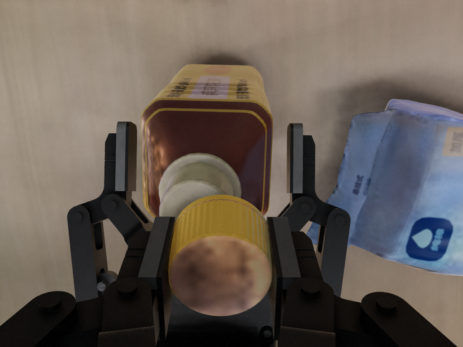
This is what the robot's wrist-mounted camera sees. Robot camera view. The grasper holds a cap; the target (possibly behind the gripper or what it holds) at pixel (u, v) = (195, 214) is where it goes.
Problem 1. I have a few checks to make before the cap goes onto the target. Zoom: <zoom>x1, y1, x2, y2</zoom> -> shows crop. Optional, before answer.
<zoom>140, 100, 350, 310</zoom>
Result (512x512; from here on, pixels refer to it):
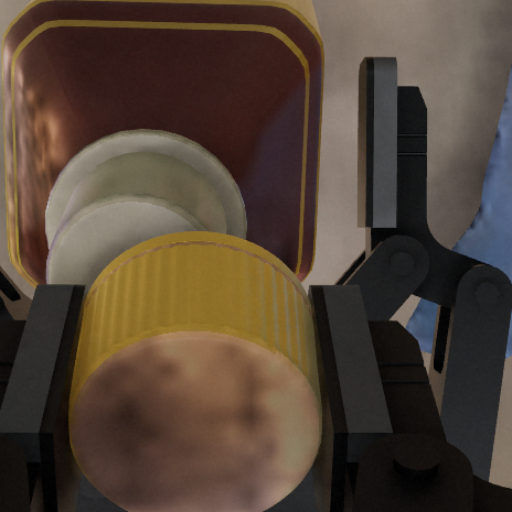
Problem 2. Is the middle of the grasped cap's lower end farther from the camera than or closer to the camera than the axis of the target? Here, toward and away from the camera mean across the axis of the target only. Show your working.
Leading end at (197, 330), target at (134, 279)
Gap along the axis ≈ 8.0 mm
Pushed straight on, it lands at (199, 307)
Its miss has a component of 17.3 px farther from the camera
Scale that way ≈ 6.44 px/mm
Offset = 17.3 / 6.44 = 2.7 mm
Answer: Farther
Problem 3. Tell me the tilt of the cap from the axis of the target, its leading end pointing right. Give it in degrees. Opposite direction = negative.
-3
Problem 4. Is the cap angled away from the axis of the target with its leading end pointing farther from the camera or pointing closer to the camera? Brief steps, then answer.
Leading end at (197, 330)
20 mm back along its center line: (195, 423)
If it were straight, that would be at (191, 399)
The difference has a component of 24.4 px farther from the camera
At about 7.26 px/mm, that's 24.4 / 7.26 = 3.4 mm
Its tail end leans asin(3.4 / 20) = 10° that way, so its leading end points closer to the camera
Answer: Closer
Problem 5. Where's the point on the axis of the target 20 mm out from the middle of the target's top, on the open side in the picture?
(120, 339)
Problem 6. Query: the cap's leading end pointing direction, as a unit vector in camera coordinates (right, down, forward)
[0.00, -0.47, 0.88]
